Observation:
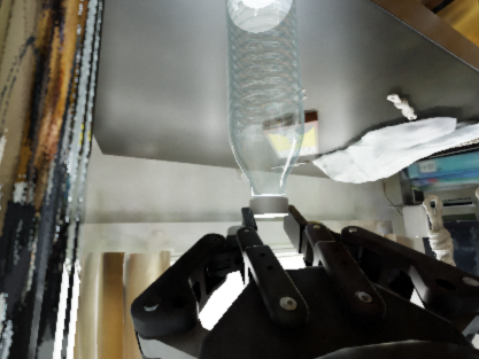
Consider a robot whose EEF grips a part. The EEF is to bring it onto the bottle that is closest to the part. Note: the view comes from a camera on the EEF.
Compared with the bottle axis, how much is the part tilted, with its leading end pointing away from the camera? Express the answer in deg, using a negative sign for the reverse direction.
1

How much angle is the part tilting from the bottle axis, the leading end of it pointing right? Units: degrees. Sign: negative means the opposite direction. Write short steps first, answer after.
Leading end at [268, 200]
10 mm back along its center line: [269, 213]
If it were straight, that would be at [268, 213]
The difference has a component of 0.1 px right
At about 1.33 px/mm, that's 0.1 / 1.33 = 0.1 mm
Its rear end leans asin(0.1 / 10) = 1° that way, so its leading end points left
Final answer: -1
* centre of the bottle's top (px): [268, 196]
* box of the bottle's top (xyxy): [251, 193, 285, 198]
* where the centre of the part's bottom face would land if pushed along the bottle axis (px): [268, 196]
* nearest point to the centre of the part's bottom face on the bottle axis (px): [268, 199]
